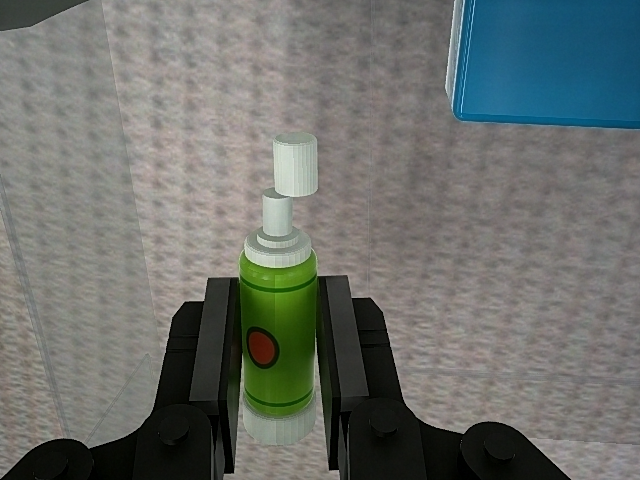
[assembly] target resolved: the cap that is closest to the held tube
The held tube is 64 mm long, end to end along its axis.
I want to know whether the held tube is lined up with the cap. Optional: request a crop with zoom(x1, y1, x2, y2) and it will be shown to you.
zoom(200, 150, 370, 320)
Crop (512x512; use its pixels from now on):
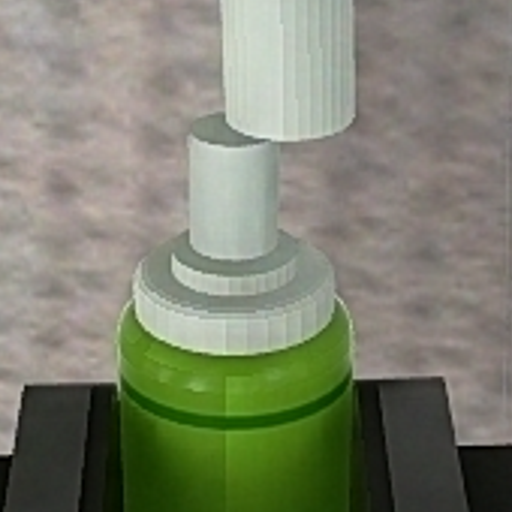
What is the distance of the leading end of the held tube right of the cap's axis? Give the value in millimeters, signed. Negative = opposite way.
-4.0
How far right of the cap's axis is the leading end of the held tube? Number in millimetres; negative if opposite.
-4.0
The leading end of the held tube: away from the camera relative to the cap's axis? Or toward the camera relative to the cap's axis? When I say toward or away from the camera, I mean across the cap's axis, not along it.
toward
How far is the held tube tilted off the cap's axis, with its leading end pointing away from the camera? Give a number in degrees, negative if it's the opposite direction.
-0.5
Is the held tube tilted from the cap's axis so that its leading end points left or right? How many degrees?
right, 1.6°
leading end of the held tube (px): (234, 128)
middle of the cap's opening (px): (289, 115)
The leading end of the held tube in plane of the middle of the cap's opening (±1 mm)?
yes
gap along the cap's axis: 0.2 mm
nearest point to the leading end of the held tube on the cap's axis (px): (289, 118)
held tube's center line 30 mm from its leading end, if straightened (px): (247, 486)
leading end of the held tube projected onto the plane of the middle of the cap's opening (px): (233, 125)
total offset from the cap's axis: 4.3 mm
